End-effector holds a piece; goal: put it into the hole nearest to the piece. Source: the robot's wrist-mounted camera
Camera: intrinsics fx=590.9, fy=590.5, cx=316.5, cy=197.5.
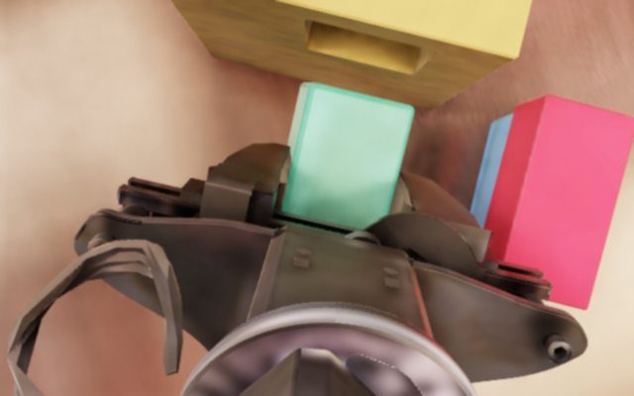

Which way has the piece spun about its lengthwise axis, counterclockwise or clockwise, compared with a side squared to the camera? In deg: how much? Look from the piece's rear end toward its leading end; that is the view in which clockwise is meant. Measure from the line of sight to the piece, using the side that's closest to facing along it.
11 degrees clockwise
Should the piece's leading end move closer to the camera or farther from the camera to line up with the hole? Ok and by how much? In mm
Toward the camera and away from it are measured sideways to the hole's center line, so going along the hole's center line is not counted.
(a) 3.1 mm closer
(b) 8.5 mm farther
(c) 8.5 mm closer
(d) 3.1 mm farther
c
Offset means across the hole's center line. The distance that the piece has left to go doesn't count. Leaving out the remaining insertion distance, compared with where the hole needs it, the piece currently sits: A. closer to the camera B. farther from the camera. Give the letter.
B
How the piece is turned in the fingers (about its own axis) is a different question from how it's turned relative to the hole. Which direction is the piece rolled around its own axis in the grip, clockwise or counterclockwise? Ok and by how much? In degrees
8 degrees clockwise
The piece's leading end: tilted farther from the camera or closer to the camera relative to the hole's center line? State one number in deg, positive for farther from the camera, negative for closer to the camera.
-9
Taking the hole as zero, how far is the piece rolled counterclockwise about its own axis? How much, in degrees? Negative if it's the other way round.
-8
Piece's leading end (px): (355, 92)
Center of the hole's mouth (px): (365, 49)
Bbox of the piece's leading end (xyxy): [300, 80, 417, 106]
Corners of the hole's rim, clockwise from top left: (304, 18), (437, 51), (414, 75), (305, 48)
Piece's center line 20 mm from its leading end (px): (339, 160)
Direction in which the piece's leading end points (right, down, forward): [0.23, -0.96, -0.17]
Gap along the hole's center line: 10.5 mm
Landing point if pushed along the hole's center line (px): (363, 57)
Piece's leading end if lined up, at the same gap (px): (356, 87)
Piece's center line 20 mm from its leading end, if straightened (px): (339, 160)
